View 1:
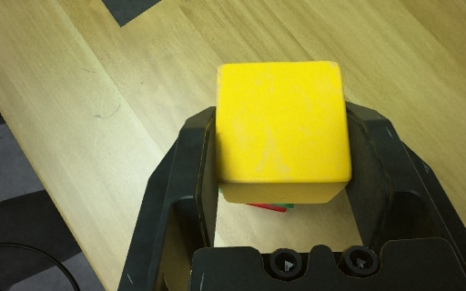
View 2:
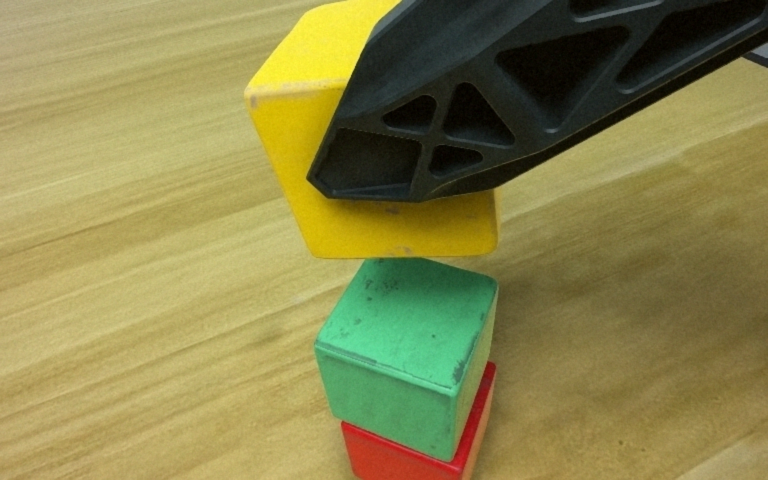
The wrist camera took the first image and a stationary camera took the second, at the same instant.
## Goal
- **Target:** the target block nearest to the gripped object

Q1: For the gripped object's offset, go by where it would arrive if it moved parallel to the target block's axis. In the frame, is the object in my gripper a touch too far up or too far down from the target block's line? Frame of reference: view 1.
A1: down

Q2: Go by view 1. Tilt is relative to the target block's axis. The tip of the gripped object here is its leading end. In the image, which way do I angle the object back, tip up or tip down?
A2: Tip up

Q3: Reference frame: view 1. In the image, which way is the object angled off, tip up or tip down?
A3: Tip down

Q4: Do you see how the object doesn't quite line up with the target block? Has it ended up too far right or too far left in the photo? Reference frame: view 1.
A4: It's ended up too far right.

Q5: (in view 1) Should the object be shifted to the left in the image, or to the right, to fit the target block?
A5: It should be shifted to the left.

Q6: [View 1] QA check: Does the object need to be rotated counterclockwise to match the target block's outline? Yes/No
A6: No

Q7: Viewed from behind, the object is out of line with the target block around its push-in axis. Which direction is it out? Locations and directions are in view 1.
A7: Counterclockwise

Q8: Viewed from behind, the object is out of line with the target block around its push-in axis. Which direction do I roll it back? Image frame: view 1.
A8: Clockwise
